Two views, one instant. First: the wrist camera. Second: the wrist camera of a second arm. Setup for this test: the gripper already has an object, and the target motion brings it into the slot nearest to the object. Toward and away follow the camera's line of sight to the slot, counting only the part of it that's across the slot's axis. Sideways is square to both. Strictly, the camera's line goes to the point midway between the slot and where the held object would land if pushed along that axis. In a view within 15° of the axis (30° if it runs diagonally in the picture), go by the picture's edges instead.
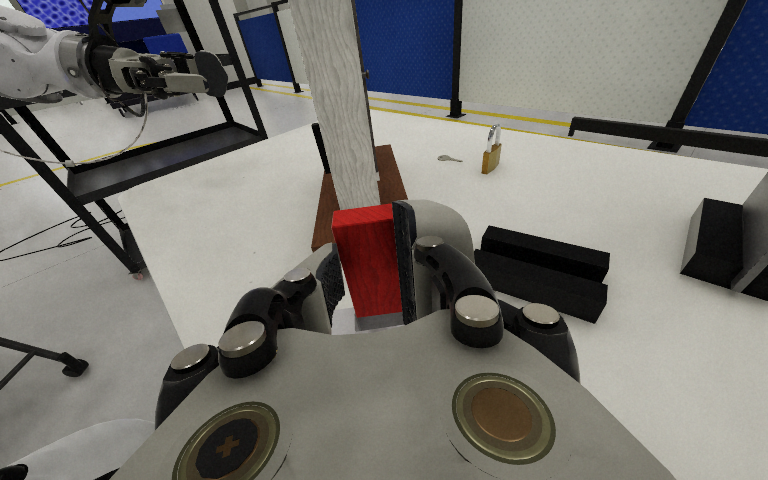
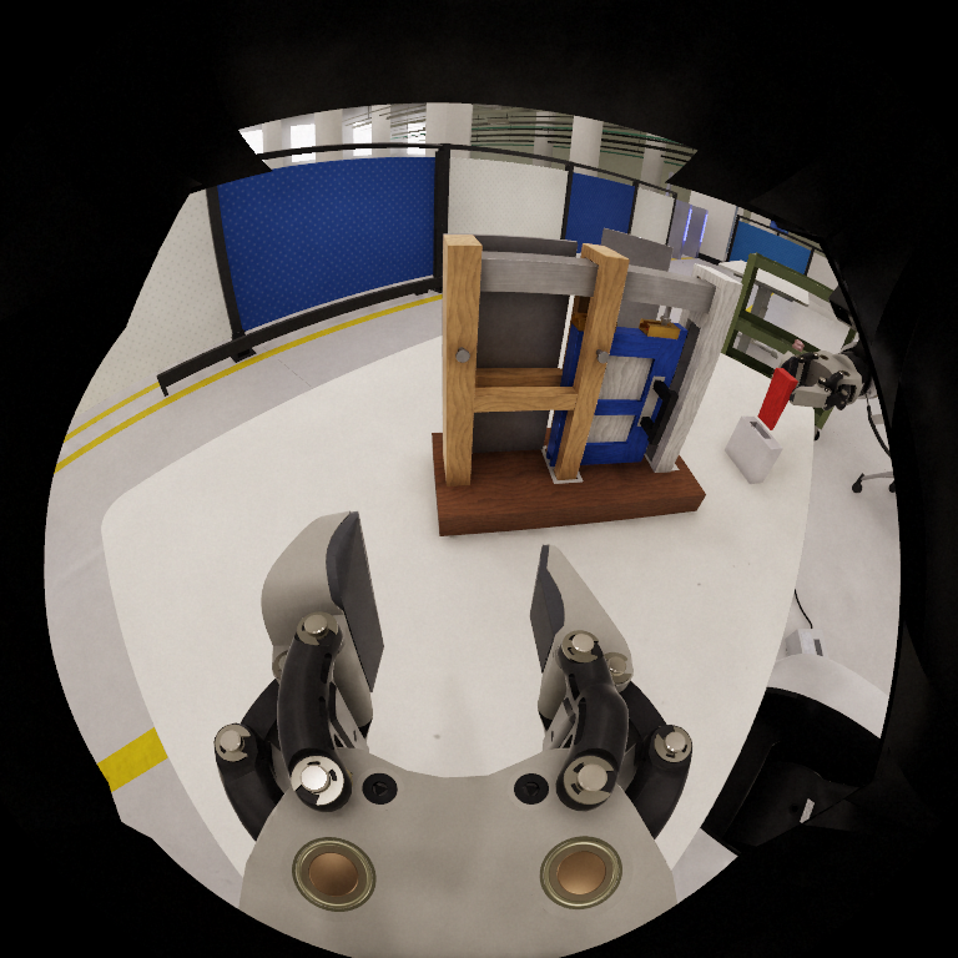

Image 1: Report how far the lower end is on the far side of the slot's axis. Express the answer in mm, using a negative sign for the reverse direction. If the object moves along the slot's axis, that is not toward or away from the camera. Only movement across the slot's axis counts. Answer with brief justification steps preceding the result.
Image 1: lower end at [380, 312], slot at [380, 318]
Image 2: lower end at [764, 423], slot at [760, 430]
Let g be the gap along the axis, d the offset away from image 1's camera, and s the offset to the right in image 1
s ≈ 0.4 mm
In image 1 it looks 3.4 mm out along the axis: 0.6 g + 0.8 d = 3.4
In image 2 it looks 9.5 mm out along the axis: 0.91 g - 0.35 d + 0.21 s = 9.5
Solving: g = 9.3 mm, d = -2.7 mm
Answer: -2.7
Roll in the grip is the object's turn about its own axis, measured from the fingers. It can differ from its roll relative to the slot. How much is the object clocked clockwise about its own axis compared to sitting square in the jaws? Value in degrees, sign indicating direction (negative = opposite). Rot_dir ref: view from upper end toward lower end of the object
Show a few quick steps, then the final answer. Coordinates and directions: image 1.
Across its lower end, its midline runs from [356, 315] to [403, 309]
Square in the fingers, that would run from [356, 315] to [403, 308]
So it's rolled about 1° clockwise
Answer: 1
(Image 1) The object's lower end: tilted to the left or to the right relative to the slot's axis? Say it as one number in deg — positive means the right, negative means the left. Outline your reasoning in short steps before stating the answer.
Lower end at [380, 312]
50 mm back along its center line: [368, 245]
If it were straight, that would be at [367, 247]
The difference has a component of 1.5 px to the right
At about 2.07 px/mm, that's 1.5 / 2.07 = 0.7 mm
Its upper end leans asin(0.7 / 50) = 1° that way, so its lower end points to the left
Answer: -1
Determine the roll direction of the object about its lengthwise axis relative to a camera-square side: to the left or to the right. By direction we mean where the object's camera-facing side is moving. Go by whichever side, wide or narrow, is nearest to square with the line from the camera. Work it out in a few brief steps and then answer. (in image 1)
Across its lower end, its midline runs from [356, 315] to [403, 309]
Square to the camera, that would run from [356, 316] to [403, 307]
So it's rolled about 4° to the left
Answer: Left
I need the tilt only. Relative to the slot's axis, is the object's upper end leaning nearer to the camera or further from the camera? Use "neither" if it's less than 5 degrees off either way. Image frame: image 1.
neither
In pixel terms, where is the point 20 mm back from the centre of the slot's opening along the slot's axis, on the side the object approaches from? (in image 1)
[376, 296]
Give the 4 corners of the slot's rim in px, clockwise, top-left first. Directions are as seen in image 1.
[354, 312], [404, 304], [408, 323], [354, 332]
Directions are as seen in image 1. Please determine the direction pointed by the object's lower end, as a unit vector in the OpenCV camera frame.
[0.11, 0.80, 0.60]
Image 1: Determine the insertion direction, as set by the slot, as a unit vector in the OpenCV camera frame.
[0.12, 0.78, 0.62]
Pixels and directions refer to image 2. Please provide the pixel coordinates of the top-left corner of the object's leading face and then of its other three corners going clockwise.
[756, 416], [759, 416], [773, 430], [770, 430]
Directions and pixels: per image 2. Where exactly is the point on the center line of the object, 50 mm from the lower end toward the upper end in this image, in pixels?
[781, 387]
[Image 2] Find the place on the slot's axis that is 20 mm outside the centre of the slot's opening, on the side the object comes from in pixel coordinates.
[767, 416]
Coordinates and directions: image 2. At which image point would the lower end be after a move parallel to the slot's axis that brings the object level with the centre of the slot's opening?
[761, 429]
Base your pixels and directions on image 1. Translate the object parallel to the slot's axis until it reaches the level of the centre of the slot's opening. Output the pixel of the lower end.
[381, 321]
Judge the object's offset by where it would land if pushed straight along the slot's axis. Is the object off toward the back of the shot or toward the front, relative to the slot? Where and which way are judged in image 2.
Toward the back
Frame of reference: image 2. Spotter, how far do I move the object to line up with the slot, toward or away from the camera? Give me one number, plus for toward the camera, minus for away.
+2.6 mm
